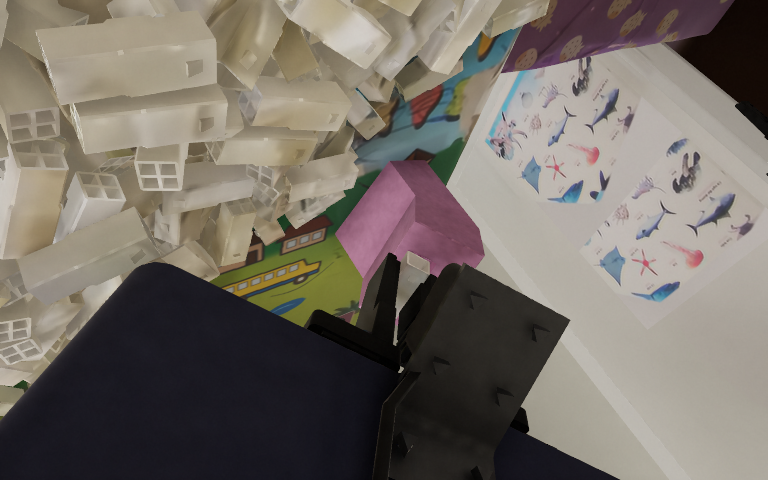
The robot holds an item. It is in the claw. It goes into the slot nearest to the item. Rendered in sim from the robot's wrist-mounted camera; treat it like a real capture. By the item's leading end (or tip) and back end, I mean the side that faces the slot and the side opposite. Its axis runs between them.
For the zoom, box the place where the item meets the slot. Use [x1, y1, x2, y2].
[280, 160, 500, 380]
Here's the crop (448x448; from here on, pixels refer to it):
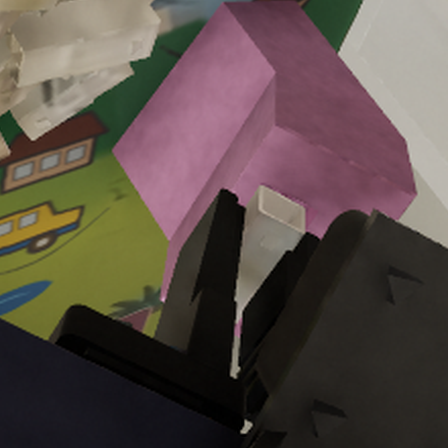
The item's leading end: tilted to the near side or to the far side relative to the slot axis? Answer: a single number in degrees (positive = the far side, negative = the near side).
1
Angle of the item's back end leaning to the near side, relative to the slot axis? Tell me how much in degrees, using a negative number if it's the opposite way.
1
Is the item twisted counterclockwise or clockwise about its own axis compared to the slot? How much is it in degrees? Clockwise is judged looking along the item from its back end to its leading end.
1° clockwise
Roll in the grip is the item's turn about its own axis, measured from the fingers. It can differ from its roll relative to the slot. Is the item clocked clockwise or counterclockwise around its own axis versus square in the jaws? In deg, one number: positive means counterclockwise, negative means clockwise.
0
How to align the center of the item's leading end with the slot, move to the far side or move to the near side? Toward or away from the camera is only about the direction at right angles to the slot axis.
Far side
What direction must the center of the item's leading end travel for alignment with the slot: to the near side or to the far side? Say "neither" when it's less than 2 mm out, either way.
Far side
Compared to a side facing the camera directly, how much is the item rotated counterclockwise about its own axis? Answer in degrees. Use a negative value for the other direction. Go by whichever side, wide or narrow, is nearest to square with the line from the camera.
-27
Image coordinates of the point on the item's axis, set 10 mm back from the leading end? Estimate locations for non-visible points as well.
(245, 276)
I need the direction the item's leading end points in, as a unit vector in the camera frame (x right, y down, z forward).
[0.07, -0.47, 0.88]
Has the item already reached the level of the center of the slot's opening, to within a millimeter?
No
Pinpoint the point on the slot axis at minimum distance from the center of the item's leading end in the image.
(253, 307)
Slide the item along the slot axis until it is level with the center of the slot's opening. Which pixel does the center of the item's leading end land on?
(249, 191)
